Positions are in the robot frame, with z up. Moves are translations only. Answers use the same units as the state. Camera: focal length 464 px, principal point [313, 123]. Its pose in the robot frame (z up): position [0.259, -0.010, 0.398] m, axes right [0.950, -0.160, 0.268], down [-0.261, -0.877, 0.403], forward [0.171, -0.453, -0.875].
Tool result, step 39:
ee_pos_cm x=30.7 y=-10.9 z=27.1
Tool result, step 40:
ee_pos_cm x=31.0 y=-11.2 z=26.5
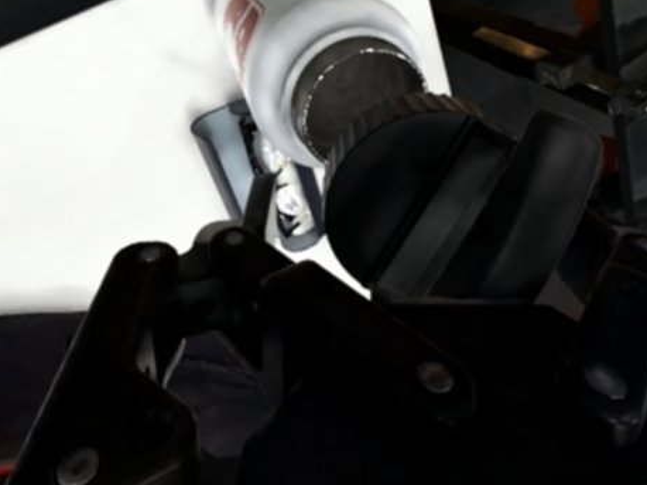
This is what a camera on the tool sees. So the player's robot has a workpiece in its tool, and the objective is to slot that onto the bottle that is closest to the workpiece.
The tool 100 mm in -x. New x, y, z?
x=21.0 y=-11.2 z=26.5
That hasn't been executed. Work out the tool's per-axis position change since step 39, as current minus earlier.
x=0.3 y=-0.3 z=-0.6
